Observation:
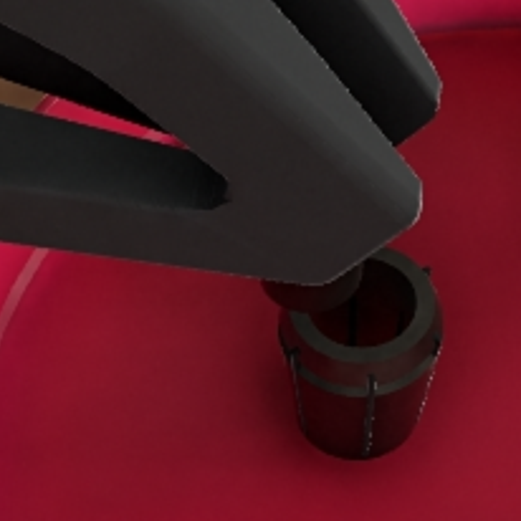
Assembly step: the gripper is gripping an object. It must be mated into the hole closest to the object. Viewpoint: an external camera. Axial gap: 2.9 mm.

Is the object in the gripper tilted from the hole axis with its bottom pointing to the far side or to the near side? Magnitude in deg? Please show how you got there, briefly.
Bottom at (310, 272)
10 mm back along its center line: (308, 202)
If it were straight, that would be at (310, 200)
The difference has a component of 1.9 px to the near side
At about 9.15 px/mm, that's 1.9 / 9.15 = 0.2 mm
Its upper end leans asin(0.2 / 10) = 1° that way, so its bottom points to the far side
=> 1° to the far side

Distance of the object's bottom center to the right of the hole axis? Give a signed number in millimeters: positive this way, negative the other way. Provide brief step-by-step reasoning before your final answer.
Bottom at (310, 272), hole at (361, 302)
Gap along the axis ≈ 2.9 mm
Pushed straight in, it lands at (310, 291)
Its miss has a component of 51.5 px left
Scale that way ≈ 10.77 px/mm
Offset = 51.5 / 10.77 = 4.8 mm
=> -4.8

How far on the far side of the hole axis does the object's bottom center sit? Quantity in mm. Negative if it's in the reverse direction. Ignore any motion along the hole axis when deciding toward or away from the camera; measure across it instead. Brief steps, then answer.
Bottom at (310, 272), hole at (361, 302)
Gap along the axis ≈ 2.9 mm
Pushed straight in, it lands at (310, 291)
Its miss has a component of 9.9 px to the far side
Scale that way ≈ 8.78 px/mm
Offset = 9.9 / 8.78 = 1.1 mm
=> 1.1

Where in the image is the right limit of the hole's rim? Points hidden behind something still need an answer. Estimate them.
(417, 303)

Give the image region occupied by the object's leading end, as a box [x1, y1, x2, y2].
[258, 229, 362, 315]

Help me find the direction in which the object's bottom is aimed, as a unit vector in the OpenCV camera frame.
[0.06, 0.41, 0.91]

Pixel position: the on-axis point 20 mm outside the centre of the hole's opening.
(368, 155)
